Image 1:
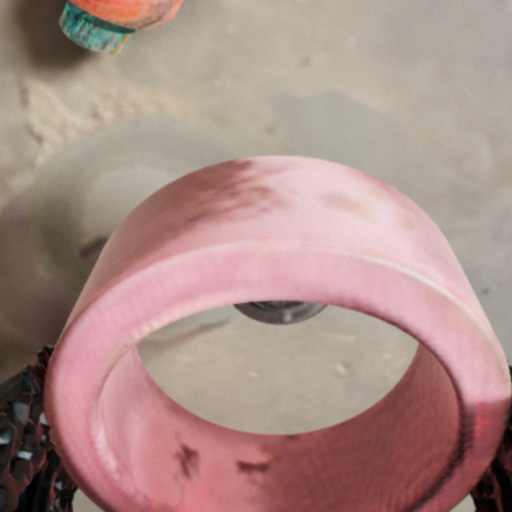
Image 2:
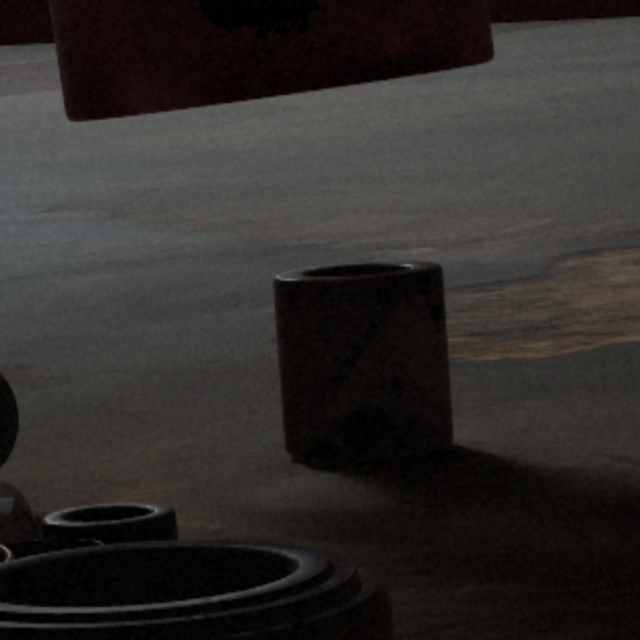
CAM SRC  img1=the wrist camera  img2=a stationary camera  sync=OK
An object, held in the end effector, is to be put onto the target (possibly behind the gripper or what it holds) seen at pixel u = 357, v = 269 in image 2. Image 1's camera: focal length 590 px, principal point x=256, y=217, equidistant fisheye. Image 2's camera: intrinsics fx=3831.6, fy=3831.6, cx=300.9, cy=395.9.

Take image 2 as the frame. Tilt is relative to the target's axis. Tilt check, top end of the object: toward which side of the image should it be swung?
Right
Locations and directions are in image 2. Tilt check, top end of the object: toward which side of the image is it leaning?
Left
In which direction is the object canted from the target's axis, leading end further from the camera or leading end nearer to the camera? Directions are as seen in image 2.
nearer
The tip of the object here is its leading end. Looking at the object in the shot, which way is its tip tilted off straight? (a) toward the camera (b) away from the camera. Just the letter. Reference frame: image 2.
a
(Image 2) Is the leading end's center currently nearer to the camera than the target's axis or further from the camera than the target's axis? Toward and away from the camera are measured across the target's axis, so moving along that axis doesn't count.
further
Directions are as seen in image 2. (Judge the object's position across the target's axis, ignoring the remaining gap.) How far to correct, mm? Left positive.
-10 mm
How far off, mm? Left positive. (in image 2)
10 mm
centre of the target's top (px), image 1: x=279, y=282
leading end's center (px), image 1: x=277, y=333
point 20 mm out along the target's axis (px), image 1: x=278, y=339
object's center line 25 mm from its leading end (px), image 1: x=277, y=433
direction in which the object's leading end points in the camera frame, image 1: [0.03, -0.44, 0.90]
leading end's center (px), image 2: x=281, y=91
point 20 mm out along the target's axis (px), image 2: x=348, y=147
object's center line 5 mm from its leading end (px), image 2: x=276, y=60
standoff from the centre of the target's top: 3.0 cm
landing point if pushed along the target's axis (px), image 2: x=293, y=273
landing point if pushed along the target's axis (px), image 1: x=279, y=245
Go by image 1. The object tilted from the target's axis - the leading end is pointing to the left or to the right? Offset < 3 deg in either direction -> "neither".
neither
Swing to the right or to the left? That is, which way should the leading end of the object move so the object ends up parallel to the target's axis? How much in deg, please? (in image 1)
right, 1.3 deg
